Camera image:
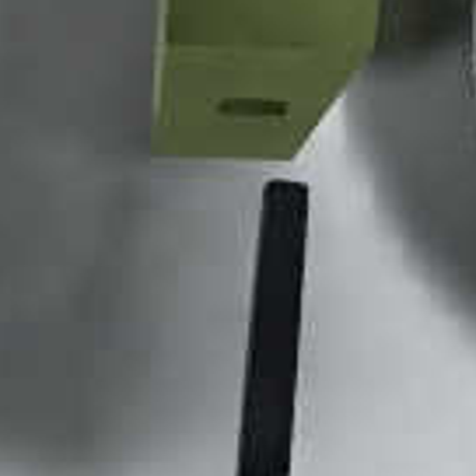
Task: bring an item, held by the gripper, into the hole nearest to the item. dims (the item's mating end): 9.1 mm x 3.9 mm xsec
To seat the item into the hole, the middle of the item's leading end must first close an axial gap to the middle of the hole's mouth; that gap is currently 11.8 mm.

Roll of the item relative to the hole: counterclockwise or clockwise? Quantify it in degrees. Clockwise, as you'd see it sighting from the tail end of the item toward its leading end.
Unclear from this view: probably between 21° clockwise and 12° counterclockwise. A closer look or another angle would help.
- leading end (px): (287, 180)
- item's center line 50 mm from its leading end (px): (264, 446)
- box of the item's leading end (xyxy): [264, 176, 310, 184]
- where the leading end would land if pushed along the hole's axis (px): (292, 113)
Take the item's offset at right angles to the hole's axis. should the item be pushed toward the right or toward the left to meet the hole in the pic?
toward the left
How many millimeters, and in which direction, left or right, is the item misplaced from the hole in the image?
7 mm, right
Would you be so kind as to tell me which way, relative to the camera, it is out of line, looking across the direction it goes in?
Away from the camera
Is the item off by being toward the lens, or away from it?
Away from the lens, 3 mm.
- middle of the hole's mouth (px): (252, 107)
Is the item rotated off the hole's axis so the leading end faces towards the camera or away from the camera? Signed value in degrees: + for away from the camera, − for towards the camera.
0
